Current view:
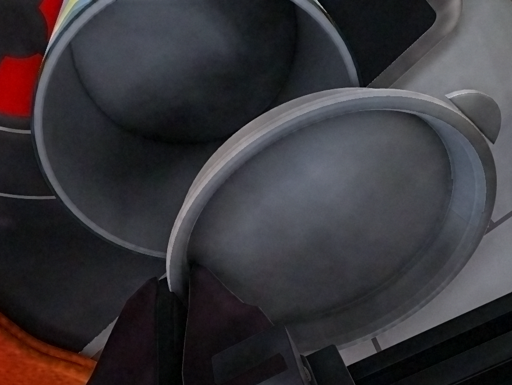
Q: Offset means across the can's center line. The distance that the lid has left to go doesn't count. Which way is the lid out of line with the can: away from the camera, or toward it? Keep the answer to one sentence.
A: It is out of line away from the camera.
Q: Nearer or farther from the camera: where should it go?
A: nearer
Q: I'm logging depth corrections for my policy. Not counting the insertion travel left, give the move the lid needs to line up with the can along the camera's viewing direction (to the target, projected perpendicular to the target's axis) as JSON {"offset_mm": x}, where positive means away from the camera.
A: {"offset_mm": -22}
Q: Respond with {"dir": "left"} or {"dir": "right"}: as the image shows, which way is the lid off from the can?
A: {"dir": "right"}
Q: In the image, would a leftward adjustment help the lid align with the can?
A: Yes
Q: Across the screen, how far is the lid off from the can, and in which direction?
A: 17 mm to the right
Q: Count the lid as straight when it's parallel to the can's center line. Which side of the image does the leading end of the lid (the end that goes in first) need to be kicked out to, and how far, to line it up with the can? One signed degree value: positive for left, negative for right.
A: -6°
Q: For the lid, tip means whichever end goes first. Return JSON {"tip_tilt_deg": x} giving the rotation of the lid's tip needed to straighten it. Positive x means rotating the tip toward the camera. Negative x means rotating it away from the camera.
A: {"tip_tilt_deg": -3}
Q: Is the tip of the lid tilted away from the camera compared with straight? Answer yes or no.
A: no
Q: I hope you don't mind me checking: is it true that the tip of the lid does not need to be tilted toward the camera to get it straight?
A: Yes
